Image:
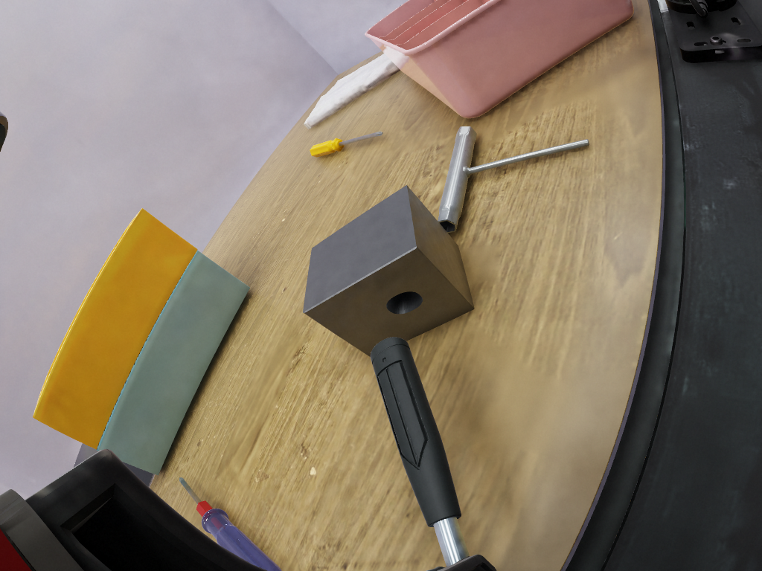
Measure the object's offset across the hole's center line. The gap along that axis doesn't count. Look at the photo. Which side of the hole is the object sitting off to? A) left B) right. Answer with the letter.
A
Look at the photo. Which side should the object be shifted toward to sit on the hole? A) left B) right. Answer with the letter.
B
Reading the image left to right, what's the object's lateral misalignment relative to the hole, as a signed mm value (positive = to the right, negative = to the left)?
-9 mm
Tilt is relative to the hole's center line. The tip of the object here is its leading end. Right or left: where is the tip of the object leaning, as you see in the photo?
left
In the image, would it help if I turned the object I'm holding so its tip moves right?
Yes
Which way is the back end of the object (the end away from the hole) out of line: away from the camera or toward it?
Toward it
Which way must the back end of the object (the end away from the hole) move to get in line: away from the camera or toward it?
Away from the camera
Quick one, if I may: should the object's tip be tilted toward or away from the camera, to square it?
Toward
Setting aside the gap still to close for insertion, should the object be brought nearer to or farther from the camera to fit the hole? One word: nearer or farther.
farther
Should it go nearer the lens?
No
